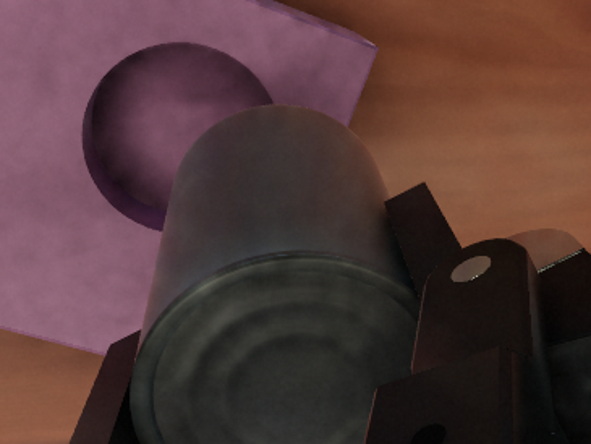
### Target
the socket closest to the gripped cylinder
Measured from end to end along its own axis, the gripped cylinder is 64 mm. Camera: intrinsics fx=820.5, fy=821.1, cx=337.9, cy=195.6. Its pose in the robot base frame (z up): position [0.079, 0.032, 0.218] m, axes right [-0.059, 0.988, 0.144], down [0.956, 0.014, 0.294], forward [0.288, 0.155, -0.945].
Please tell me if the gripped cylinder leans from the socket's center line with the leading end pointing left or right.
Right
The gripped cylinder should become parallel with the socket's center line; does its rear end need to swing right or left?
Right
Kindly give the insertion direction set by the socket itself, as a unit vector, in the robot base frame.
[0.00, 0.00, -1.00]
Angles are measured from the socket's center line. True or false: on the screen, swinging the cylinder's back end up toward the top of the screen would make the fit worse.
False
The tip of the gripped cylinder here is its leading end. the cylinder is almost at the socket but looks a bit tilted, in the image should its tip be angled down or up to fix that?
its tip should be angled down.
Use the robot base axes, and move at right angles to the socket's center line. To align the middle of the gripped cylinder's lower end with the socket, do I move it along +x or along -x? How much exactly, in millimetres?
-x, 6.8 mm
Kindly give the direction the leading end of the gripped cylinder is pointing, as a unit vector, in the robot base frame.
[-0.11, 0.03, -0.99]
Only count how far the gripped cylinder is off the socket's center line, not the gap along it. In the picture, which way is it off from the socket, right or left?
right
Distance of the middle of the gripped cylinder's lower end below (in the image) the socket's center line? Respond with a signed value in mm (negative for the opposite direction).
8.0
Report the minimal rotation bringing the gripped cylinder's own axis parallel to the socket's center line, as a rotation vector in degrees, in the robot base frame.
[-2, -6, 0]
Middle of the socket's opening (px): (183, 141)
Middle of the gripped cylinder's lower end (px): (278, 205)
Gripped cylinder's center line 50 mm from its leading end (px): (292, 343)
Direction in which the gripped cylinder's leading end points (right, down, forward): [-0.11, -0.39, 0.91]
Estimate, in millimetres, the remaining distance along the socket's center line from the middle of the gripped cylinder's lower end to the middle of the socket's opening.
Hard to tell when looking along the axis: probably 21 to 41 mm. A side view would settle it.
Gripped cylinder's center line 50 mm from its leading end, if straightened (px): (304, 311)
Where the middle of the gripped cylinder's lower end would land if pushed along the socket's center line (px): (270, 172)
